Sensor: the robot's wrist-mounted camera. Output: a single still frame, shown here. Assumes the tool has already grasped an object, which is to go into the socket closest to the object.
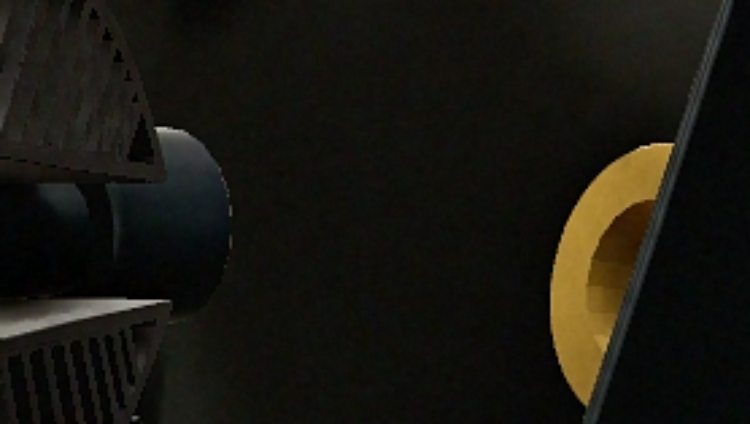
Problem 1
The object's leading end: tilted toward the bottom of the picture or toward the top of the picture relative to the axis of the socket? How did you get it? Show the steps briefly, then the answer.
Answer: Leading end at (174, 225)
10 mm back along its center line: (90, 231)
If it were straight, that would be at (85, 212)
The difference has a component of 18.2 px toward the bottom of the picture
At about 10.16 px/mm, that's 18.2 / 10.16 = 1.8 mm
Its tail end leans asin(1.8 / 10) = 10° that way, so its leading end points toward the top of the picture
=> Up
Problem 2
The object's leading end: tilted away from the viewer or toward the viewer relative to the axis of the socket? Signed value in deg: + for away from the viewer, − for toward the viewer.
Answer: 8
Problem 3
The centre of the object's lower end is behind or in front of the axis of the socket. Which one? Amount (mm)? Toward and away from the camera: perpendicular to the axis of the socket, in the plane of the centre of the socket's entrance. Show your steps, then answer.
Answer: Leading end at (174, 225), socket at (644, 283)
Gap along the axis ≈ 58.8 mm
Pushed straight in, it lands at (588, 282)
Its miss has a component of 55.3 px away from the viewer
Scale that way ≈ 5.4 px/mm
Offset = 55.3 / 5.4 = 10.2 mm
=> 10.2 mm behind
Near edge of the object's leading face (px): (239, 231)
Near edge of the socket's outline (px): (704, 292)
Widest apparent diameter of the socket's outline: 172 px
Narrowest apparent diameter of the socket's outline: 117 px
